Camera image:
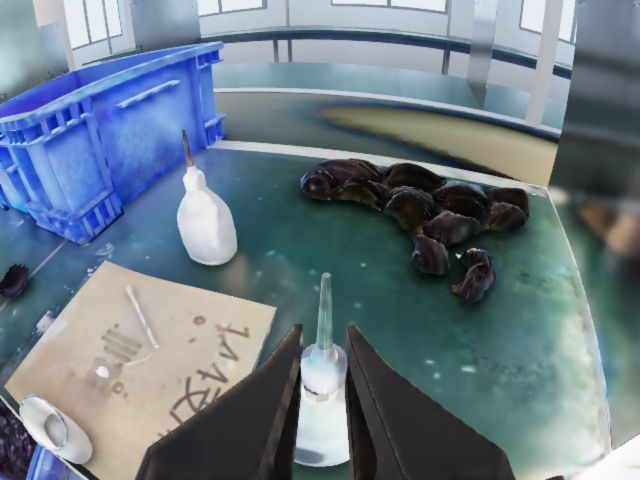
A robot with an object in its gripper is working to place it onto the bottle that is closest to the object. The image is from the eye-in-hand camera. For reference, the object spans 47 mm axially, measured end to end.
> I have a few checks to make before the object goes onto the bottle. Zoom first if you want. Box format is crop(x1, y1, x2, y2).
crop(230, 290, 380, 440)
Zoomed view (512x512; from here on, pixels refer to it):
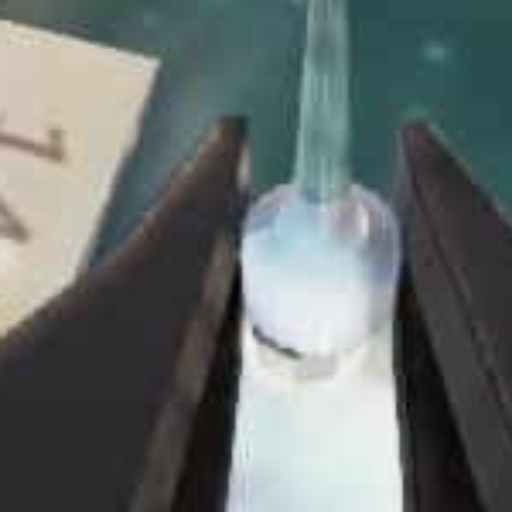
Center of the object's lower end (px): [319, 291]
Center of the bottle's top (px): [302, 307]
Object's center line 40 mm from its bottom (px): [326, 13]
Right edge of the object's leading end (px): [397, 289]
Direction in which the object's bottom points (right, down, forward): [-0.01, 0.83, 0.55]
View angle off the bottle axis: 26°
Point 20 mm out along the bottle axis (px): [298, 213]
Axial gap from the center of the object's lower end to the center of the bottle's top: 3.1 mm
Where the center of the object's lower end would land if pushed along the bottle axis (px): [319, 304]
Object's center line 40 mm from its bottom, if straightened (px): [317, 54]
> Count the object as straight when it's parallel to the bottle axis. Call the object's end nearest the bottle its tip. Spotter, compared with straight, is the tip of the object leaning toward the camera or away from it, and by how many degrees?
Toward the camera, 6°
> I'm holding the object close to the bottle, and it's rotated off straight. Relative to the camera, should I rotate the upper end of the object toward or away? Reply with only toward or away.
toward
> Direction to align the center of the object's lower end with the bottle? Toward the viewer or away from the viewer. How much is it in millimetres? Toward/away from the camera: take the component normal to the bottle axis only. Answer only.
Toward, 0.3 mm
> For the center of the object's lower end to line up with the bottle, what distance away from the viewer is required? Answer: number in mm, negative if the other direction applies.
-0.3
